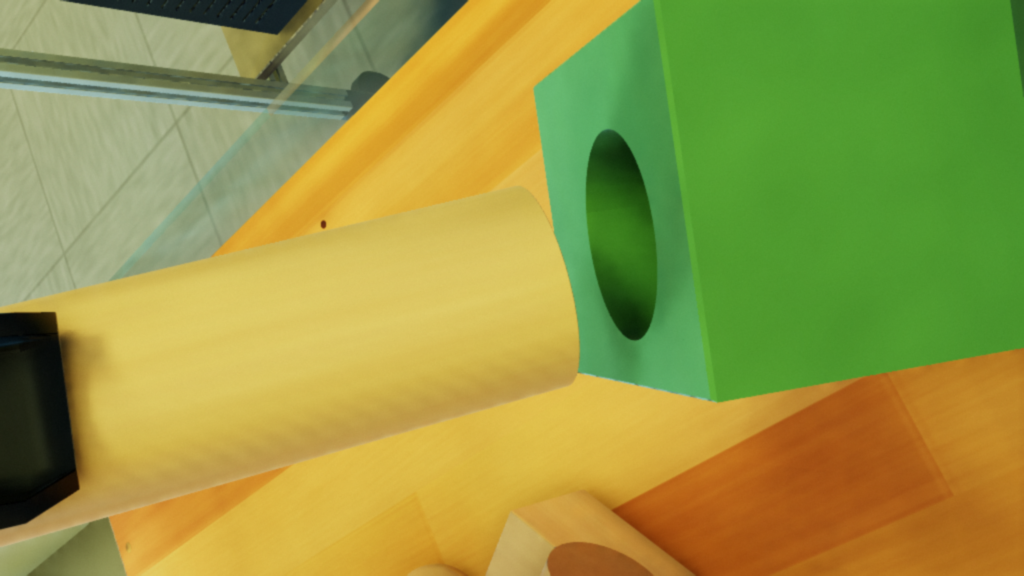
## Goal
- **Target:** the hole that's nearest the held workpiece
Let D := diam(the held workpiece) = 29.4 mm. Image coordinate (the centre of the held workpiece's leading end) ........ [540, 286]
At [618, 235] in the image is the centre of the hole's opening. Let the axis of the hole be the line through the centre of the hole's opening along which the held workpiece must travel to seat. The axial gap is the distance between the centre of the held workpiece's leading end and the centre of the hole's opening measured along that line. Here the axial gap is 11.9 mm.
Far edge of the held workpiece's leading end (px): [514, 288]
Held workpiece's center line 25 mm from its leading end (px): [370, 330]
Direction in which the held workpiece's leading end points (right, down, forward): [0.94, -0.24, 0.24]
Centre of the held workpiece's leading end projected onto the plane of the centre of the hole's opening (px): [619, 274]
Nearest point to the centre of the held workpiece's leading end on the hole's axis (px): [538, 246]
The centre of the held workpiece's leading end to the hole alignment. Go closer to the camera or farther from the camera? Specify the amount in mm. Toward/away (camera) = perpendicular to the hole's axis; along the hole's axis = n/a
2.3 mm closer
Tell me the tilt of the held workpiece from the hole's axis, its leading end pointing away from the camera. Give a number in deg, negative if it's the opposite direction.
+2
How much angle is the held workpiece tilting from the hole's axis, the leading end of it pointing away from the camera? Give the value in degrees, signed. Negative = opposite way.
+2
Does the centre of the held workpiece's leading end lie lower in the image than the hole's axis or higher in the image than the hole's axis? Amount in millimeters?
5.5 mm lower
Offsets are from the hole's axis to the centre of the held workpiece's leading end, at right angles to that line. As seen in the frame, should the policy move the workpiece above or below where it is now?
Above
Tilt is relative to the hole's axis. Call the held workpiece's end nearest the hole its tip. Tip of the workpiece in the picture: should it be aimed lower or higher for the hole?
lower
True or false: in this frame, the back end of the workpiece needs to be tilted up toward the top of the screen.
True
